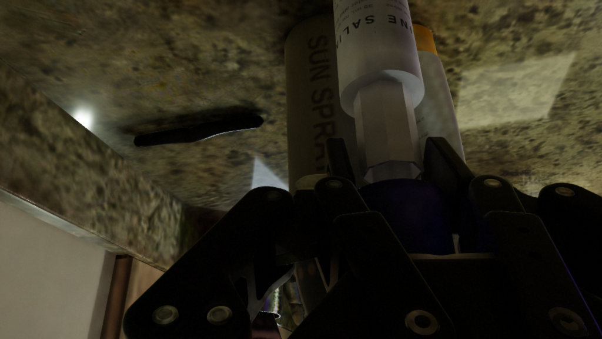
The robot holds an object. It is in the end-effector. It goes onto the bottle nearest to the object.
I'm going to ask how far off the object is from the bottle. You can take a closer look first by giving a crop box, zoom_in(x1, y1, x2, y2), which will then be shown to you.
zoom_in(300, 120, 450, 270)
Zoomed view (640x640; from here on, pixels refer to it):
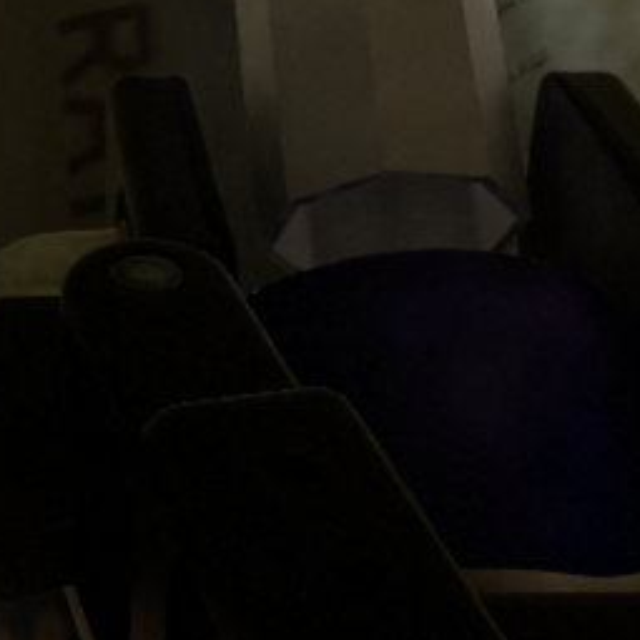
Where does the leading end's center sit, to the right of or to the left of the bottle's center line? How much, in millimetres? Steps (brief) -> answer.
Leading end at (401, 352), bottle at (392, 234)
Gap along the axis ≈ 12.2 mm
Pushed straight on, it lands at (385, 224)
Its miss has a component of 6.4 px left
Scale that way ≈ 11.59 px/mm
Offset = 6.4 / 11.59 = 0.6 mm
Final answer: 0.6 mm left
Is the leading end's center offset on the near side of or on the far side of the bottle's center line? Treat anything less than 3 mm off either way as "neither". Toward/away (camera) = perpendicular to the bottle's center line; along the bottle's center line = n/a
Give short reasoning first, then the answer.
Leading end at (401, 352), bottle at (392, 234)
Gap along the axis ≈ 12.2 mm
Pushed straight on, it lands at (385, 224)
Its miss has a component of 10.1 px to the near side
Scale that way ≈ 5.08 px/mm
Offset = 10.1 / 5.08 = 2.0 mm
Final answer: neither
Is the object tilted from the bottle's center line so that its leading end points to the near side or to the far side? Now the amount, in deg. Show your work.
If it were straight, the object would be seen about 67° from end-on
It's seen about 63° from end-on
Its tail end leans 67 - 63 = 4° to the near side, so its leading end points to the far side
Final answer: 4 degrees to the far side
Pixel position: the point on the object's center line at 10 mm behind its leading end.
(416, 461)
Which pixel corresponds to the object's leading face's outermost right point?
(618, 328)
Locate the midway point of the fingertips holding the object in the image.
(353, 161)
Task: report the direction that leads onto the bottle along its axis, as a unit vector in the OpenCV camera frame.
[-0.02, -0.88, 0.47]
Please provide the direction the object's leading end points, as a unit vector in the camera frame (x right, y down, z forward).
[0.00, -0.84, 0.54]
